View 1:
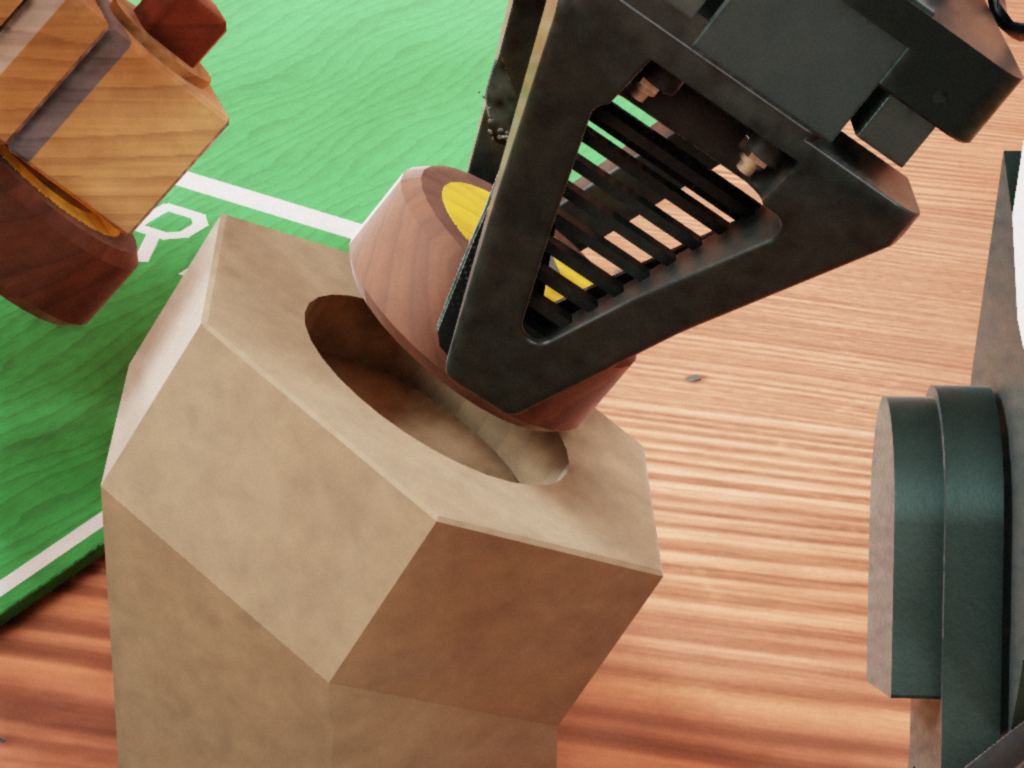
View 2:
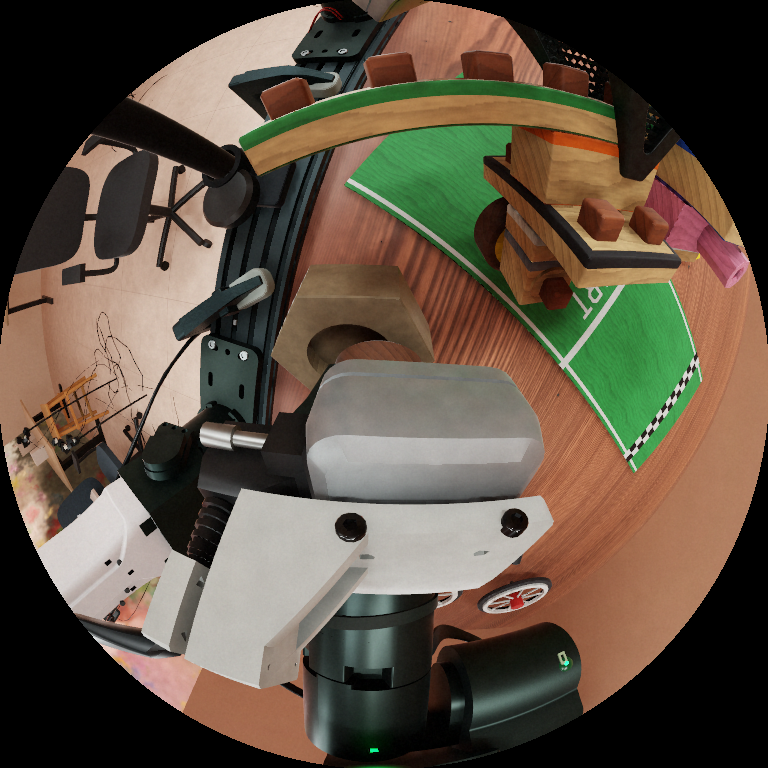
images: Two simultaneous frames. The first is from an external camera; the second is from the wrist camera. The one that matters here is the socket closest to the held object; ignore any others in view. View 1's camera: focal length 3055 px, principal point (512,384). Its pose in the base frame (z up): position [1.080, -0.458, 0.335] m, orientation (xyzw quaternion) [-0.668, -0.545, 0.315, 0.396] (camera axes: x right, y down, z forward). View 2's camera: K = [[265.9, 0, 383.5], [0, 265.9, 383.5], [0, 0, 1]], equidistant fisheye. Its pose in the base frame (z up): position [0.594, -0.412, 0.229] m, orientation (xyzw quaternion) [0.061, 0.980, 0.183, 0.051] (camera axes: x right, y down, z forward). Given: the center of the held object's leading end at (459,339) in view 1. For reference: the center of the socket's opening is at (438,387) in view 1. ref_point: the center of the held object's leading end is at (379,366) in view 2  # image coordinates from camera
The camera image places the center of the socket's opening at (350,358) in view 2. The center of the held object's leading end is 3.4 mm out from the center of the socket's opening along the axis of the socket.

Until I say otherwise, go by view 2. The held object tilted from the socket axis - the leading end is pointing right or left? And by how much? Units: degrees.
right, 1°
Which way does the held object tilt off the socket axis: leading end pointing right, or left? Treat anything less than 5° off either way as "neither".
neither
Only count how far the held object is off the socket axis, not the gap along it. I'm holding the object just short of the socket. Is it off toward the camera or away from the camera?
It's off away from the camera.
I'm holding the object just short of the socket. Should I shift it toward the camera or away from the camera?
I should shift it toward the camera.
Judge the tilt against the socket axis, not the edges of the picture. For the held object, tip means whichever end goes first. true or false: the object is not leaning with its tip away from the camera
true
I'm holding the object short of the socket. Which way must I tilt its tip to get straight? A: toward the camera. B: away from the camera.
B
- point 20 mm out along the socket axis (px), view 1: (499,294)
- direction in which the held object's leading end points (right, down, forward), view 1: [-0.61, 0.73, 0.32]
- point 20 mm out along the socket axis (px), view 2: (347,385)
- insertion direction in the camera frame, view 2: [0.01, -0.80, 0.61]
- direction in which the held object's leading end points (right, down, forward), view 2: [0.03, -0.85, 0.52]
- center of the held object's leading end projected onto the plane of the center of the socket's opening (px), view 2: (379,361)
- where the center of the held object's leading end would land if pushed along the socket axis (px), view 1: (449,354)
